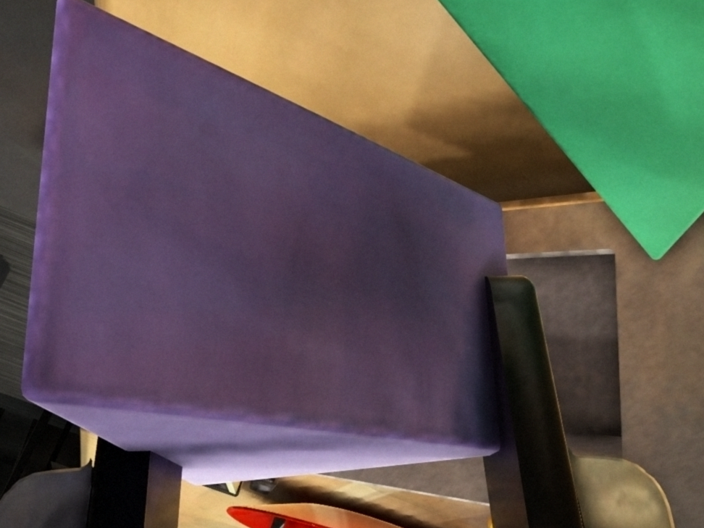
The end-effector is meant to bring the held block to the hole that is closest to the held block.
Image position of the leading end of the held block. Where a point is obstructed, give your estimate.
x=332, y=361

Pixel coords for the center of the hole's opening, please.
x=450, y=349

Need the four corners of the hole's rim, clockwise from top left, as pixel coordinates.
x=320, y=264, x=615, y=248, x=622, y=462, x=324, y=426

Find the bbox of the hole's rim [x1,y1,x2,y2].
[320, 248, 622, 462]

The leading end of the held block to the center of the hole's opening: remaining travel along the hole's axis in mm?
39.0 mm

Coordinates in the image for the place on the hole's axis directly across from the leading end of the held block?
x=321, y=364

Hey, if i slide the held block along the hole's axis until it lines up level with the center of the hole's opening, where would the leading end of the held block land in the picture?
x=461, y=346

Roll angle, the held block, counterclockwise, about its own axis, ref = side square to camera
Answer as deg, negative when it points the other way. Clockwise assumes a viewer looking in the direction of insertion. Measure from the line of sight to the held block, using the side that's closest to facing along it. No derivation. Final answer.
+16

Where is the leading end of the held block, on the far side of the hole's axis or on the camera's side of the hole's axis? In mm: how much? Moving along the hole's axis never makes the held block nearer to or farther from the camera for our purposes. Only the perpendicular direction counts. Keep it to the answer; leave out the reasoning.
camera's side, 2.9 mm

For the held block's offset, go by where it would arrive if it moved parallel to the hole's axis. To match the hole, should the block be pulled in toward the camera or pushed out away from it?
Pushed out

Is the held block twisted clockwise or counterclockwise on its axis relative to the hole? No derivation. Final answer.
counterclockwise

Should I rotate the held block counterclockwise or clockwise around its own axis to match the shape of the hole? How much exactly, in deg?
clockwise, 11 deg

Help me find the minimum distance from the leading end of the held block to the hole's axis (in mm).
2.9 mm
